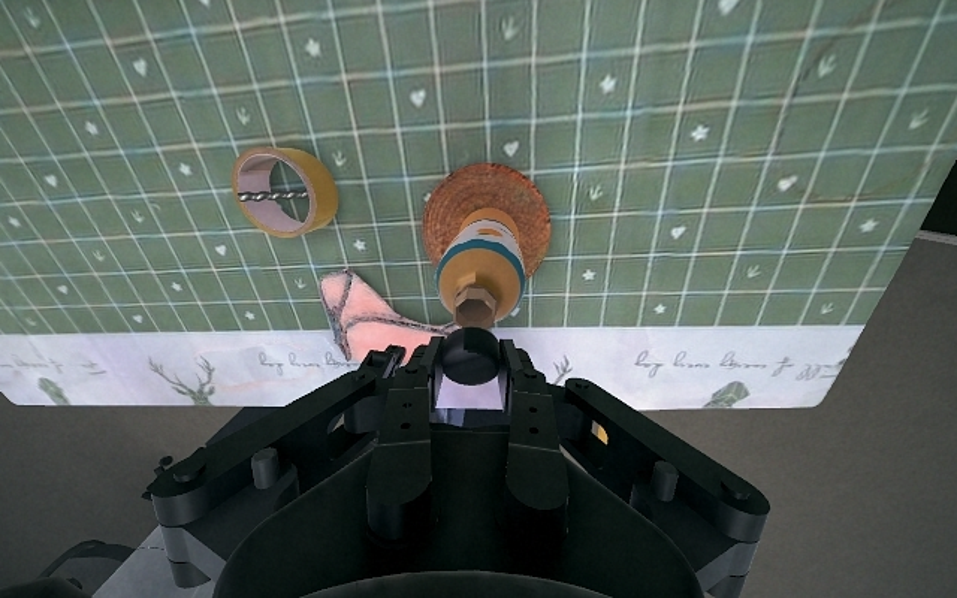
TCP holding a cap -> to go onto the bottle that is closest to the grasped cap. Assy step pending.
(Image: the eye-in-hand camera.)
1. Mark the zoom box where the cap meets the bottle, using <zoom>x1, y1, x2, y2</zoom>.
<zoom>410, 280, 560, 430</zoom>
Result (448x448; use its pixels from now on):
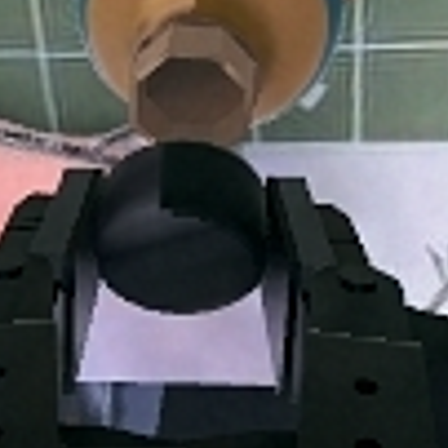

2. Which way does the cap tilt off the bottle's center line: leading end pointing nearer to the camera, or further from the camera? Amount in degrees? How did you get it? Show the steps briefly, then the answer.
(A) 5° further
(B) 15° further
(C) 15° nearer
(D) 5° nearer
If it were straight, the cap would be seen about 34° from end-on
It's seen about 49° from end-on
Its back end leans 49 - 34 = 15° further from the camera, so its leading end points nearer to the camera
Final answer: C

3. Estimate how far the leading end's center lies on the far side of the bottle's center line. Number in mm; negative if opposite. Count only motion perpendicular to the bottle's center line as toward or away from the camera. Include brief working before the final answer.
Leading end at (183, 190), bottle at (189, 107)
Gap along the axis ≈ 8.4 mm
Pushed straight on, it lands at (187, 165)
Its miss has a component of 57.5 px further from the camera
Scale that way ≈ 4.57 px/mm
Offset = 57.5 / 4.57 = 12.6 mm
Final answer: 12.6

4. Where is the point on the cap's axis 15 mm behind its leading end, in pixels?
(181, 257)

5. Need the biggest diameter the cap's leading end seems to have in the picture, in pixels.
161 px

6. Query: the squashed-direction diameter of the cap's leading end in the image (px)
106 px

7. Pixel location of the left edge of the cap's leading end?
(103, 182)

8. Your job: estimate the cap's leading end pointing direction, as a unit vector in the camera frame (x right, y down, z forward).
[0.00, -0.65, 0.76]

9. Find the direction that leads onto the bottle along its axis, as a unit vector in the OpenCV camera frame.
[0.08, -0.42, 0.90]

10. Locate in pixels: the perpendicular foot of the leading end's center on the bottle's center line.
(185, 130)
